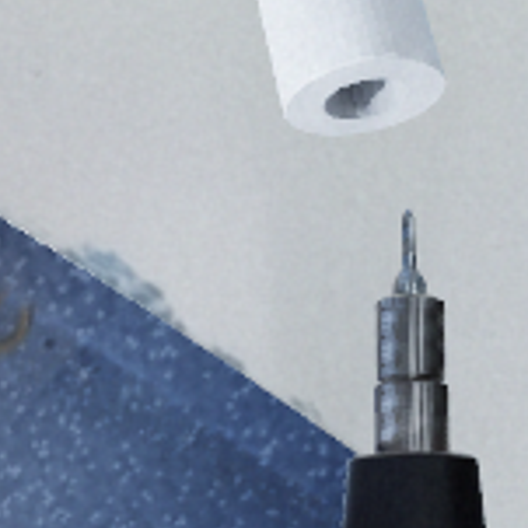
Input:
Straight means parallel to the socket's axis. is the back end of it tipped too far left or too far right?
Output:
left

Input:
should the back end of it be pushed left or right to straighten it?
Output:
right

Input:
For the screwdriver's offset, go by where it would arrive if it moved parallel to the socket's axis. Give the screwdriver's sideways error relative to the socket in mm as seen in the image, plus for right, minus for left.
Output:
+2 mm
